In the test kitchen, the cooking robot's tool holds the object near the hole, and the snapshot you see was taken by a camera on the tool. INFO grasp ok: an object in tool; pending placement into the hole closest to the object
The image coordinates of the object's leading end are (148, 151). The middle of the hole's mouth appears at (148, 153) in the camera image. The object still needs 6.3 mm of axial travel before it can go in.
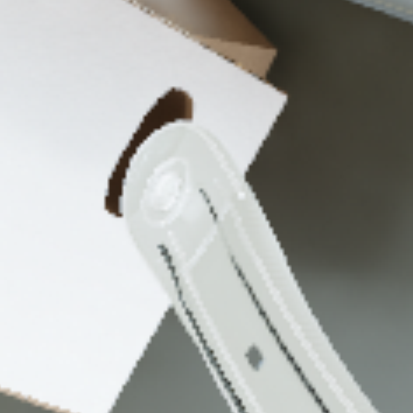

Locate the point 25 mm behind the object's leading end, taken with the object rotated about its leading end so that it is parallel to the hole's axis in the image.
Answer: (208, 197)

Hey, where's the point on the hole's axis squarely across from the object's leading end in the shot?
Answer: (162, 164)

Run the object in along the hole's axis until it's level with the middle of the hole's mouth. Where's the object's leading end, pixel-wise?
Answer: (134, 140)

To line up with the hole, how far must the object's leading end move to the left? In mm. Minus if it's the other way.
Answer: -2.2

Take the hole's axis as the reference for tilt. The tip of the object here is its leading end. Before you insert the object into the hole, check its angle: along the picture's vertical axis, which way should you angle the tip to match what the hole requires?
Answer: Down

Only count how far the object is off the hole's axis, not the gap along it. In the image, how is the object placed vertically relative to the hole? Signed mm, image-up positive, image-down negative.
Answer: +2.9 mm

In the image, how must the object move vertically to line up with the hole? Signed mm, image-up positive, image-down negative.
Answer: -2.9 mm
